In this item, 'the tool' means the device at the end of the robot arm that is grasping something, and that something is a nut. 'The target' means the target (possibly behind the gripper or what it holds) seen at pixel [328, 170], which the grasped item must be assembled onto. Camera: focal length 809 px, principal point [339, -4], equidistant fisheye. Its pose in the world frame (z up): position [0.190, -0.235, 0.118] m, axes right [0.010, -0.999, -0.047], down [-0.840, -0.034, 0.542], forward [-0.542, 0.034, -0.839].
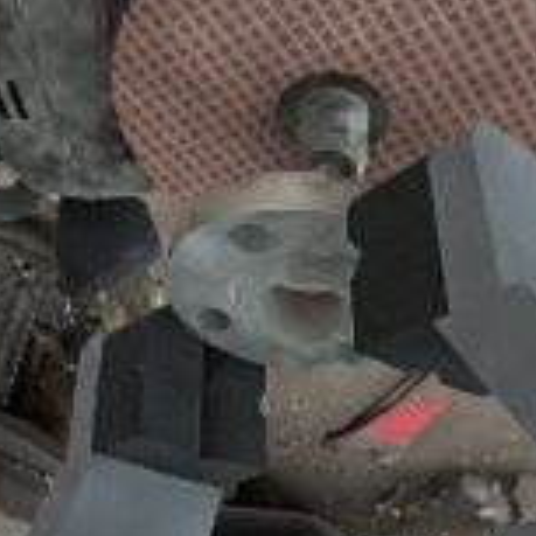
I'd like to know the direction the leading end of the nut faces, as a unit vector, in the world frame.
[0.01, -0.01, -1.00]

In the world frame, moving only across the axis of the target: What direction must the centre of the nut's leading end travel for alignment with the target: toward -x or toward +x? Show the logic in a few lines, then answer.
Move to the right ≈ 1.5 mm, along [-0.07, -1.00, 0.00]
Move away from the viewer ≈ 3.8 mm, along [-1.00, 0.07, 0.00]
x: 1.5 × -0.07 + 3.8 × -1.0 = -3.9 mm
=> -x

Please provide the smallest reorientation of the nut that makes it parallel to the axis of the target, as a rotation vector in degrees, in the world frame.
[0, 1, 0]

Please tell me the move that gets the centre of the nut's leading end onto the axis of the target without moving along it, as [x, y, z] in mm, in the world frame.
[-3.9, -1.2, 0.0]

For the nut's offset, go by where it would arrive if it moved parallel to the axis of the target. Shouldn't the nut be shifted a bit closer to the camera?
No
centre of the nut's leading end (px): [307, 265]
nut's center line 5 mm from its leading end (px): [303, 302]
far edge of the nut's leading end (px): [301, 336]
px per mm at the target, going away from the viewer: 5.4
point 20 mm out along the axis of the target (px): [318, 295]
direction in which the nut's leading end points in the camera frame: [0.05, -0.55, 0.83]
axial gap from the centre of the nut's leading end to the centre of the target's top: 18.8 mm
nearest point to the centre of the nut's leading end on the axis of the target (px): [318, 286]
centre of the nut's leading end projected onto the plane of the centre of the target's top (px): [318, 148]
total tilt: 1 deg
